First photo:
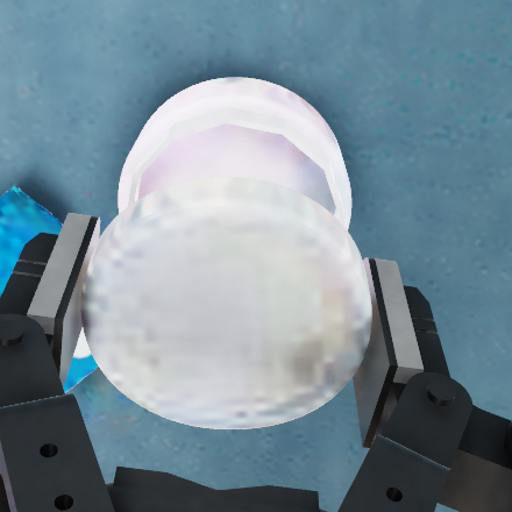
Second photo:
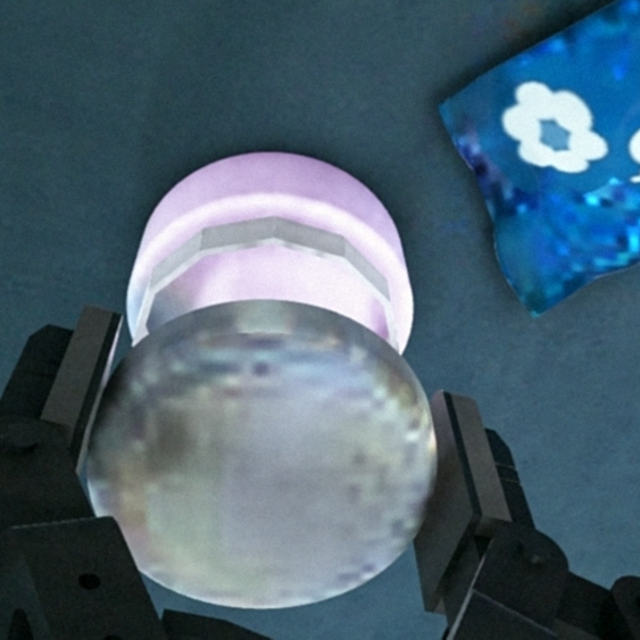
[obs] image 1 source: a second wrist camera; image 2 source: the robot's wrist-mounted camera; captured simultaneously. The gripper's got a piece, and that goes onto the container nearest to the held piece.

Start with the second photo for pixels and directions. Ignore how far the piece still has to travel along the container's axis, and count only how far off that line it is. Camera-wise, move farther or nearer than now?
Farther

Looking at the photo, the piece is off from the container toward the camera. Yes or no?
Yes

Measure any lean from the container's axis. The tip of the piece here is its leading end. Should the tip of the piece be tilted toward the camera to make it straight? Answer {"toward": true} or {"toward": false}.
{"toward": true}

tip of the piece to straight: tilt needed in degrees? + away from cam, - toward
-7.0°

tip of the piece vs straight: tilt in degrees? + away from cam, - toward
+7.0°
